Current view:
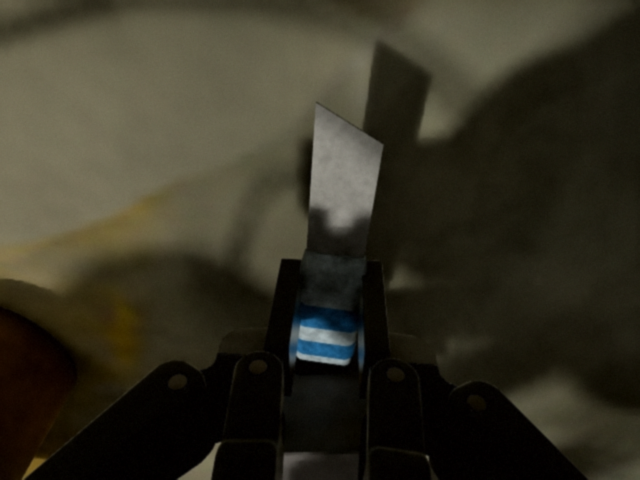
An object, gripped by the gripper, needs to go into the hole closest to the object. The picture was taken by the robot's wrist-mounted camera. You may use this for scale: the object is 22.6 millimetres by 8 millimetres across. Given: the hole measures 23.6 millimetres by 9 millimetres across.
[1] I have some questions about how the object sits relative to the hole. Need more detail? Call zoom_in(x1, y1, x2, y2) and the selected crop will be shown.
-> zoom_in(160, 190, 430, 460)
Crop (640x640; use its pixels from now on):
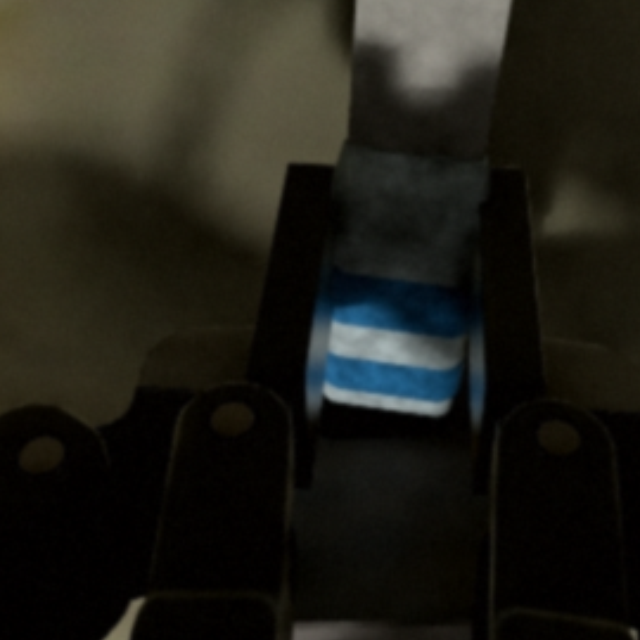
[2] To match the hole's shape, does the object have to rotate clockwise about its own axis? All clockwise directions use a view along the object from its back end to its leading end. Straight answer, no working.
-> No
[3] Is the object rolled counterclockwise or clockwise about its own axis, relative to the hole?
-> Clockwise
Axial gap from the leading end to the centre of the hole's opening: 4.4 mm
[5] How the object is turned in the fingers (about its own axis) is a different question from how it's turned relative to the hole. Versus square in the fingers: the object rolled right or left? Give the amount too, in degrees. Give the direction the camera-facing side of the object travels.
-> 4° left
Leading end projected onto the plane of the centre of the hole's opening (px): (389, 416)
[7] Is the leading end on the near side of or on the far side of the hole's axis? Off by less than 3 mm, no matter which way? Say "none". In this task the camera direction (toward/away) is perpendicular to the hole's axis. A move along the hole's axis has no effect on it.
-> none
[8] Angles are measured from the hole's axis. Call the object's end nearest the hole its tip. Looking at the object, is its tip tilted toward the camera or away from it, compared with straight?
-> away
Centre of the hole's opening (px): (386, 414)
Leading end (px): (386, 399)
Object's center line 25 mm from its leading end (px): (398, 296)
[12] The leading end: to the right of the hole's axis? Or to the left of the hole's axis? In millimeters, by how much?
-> 0.4 mm right
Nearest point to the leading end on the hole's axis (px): (383, 397)
